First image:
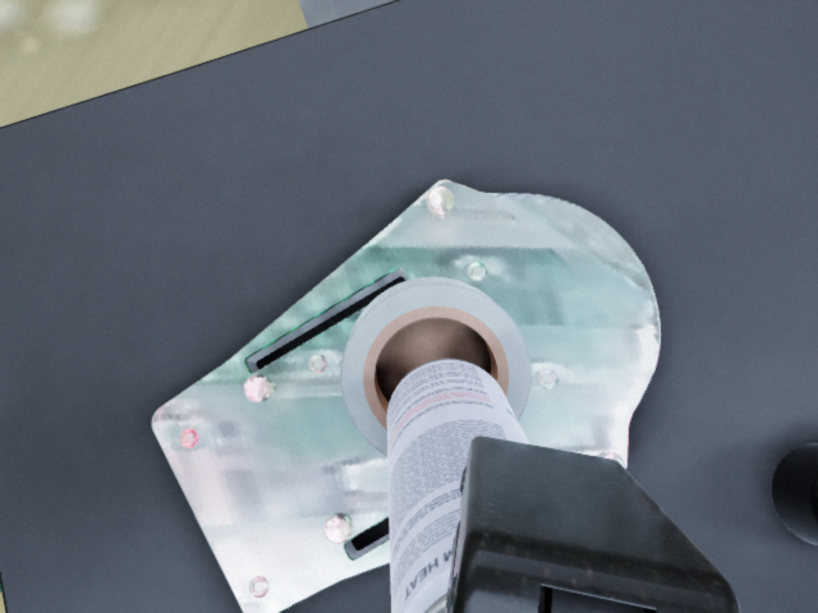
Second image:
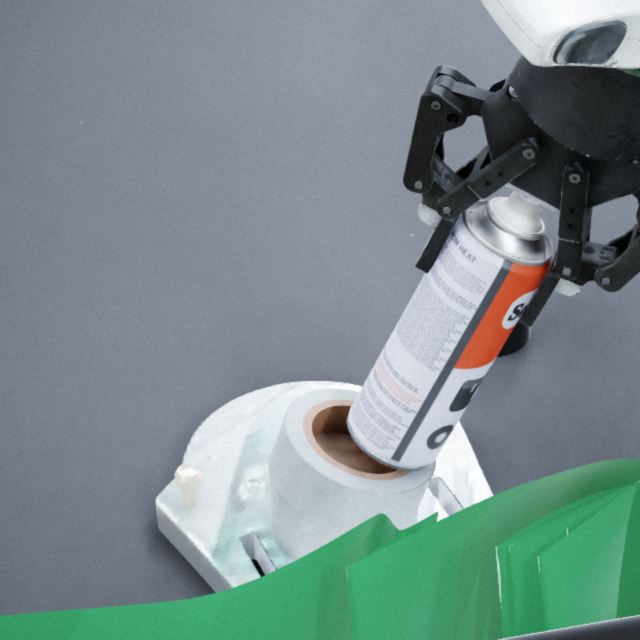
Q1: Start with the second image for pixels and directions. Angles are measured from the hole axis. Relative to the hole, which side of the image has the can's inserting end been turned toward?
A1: Left

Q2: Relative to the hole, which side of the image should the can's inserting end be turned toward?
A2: Right

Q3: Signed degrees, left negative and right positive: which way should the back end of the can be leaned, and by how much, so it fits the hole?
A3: -6°

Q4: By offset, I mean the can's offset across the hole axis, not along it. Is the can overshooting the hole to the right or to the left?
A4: right

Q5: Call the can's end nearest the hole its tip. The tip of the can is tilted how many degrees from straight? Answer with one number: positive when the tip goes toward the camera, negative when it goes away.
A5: +2°

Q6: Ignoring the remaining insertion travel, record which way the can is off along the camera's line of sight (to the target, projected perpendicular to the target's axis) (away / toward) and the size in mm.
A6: Away, 6.5 mm
